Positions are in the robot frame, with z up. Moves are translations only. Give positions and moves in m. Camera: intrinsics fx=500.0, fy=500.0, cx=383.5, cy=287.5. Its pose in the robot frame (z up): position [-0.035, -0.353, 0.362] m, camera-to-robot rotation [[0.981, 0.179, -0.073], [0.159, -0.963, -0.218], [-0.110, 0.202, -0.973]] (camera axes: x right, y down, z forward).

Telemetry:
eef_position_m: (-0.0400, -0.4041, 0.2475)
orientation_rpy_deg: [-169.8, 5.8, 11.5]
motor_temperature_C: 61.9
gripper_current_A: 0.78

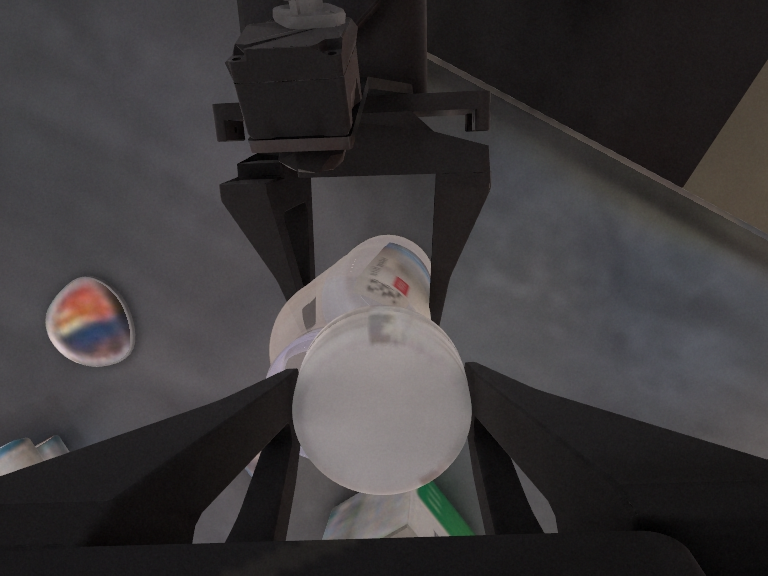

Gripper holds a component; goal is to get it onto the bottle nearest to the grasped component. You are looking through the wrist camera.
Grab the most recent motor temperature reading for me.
61.9 C
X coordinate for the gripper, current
-0.0400
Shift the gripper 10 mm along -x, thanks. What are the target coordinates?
(-0.0500, -0.4041, 0.2475)
